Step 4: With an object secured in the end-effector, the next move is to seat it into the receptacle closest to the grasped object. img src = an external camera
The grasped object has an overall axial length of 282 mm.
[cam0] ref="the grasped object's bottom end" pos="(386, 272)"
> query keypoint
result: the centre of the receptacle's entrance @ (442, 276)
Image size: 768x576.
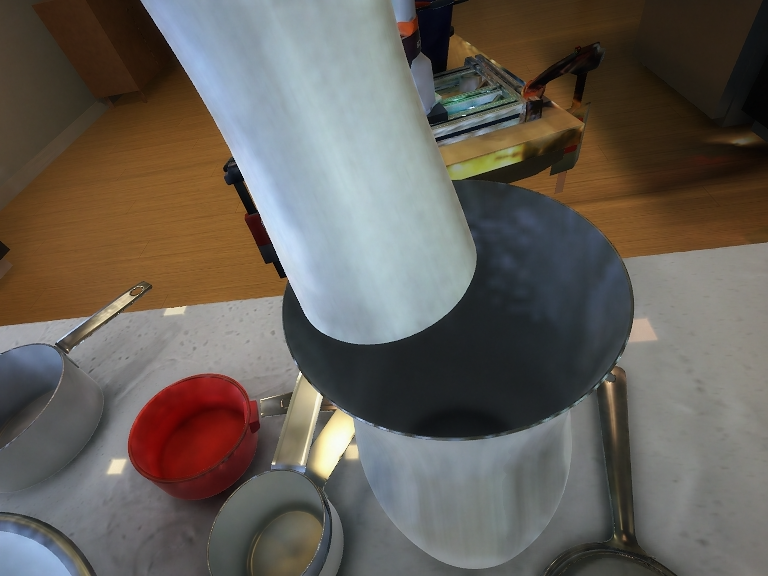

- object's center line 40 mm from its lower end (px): (319, 112)
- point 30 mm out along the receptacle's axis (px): (431, 166)
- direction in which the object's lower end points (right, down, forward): [0.29, 0.64, 0.71]
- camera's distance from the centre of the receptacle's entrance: 9.9 cm
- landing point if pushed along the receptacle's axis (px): (389, 283)
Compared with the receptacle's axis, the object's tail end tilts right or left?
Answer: left
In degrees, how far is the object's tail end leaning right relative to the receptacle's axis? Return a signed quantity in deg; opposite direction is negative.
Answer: -7
